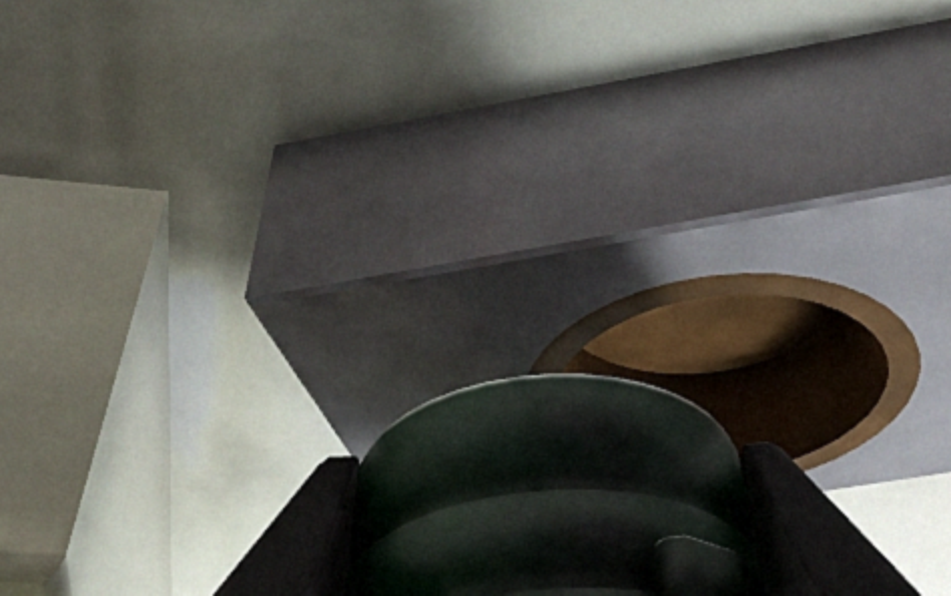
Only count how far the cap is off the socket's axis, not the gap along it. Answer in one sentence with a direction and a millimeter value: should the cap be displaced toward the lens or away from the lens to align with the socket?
It should be displaced 13.8 mm away from the lens.

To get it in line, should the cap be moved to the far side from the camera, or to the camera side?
To the far side from the camera, 13.8 mm.

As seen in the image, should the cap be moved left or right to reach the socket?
Right

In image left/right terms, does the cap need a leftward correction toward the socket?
No
